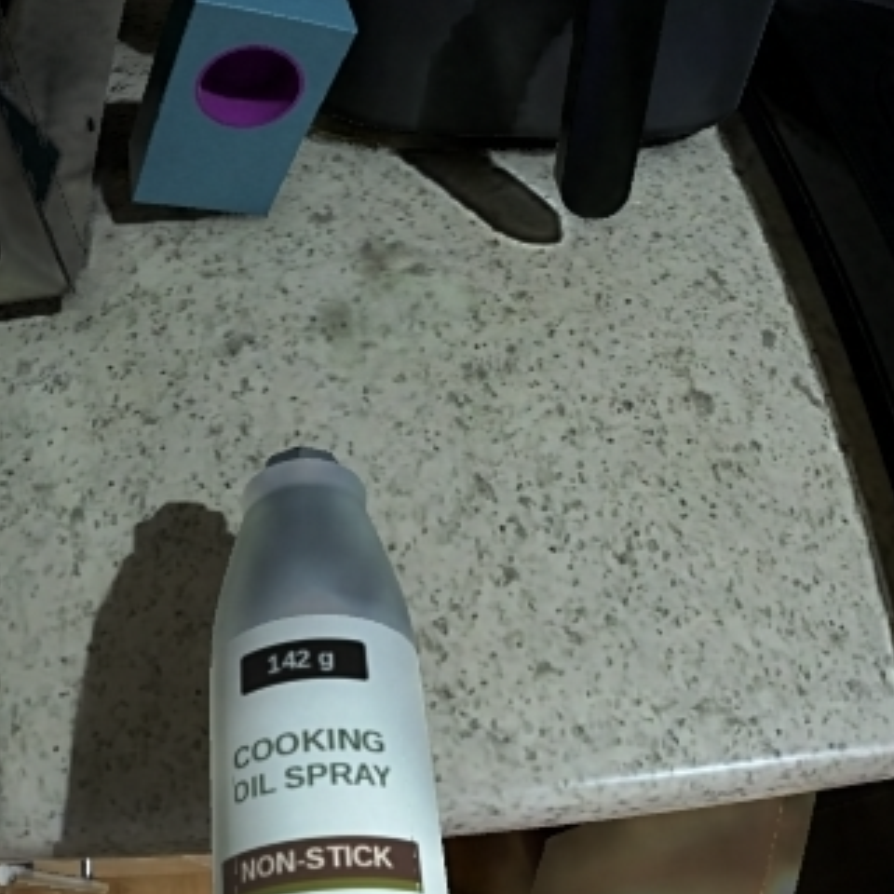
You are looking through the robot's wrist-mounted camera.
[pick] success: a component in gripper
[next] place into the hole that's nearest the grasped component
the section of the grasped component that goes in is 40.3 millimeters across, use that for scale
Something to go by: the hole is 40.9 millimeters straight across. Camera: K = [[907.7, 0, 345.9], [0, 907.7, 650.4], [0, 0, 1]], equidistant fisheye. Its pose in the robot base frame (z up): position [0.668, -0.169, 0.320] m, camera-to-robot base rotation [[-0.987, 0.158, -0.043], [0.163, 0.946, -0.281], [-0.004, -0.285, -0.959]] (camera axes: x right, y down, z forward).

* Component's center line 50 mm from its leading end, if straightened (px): (328, 635)
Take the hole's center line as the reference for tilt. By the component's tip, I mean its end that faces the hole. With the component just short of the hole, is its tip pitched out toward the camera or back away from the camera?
Back away from the camera
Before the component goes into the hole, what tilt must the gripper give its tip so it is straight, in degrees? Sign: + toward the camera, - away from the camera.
+15°
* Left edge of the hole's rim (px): (199, 96)
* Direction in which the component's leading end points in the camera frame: [-0.08, -0.85, 0.52]
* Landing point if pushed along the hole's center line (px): (238, 85)
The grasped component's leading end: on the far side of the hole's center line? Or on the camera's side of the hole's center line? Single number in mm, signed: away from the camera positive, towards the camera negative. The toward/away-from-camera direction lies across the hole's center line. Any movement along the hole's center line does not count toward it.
-2
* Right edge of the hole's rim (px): (299, 80)
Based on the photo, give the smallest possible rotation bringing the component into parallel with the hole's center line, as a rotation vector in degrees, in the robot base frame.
[-15, 0, 5]
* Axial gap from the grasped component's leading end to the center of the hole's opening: 186 mm
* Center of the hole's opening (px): (249, 87)
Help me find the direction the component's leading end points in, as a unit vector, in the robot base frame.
[-0.08, -0.96, -0.25]
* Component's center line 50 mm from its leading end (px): (311, 616)
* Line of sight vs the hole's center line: 38 degrees
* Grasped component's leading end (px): (302, 475)
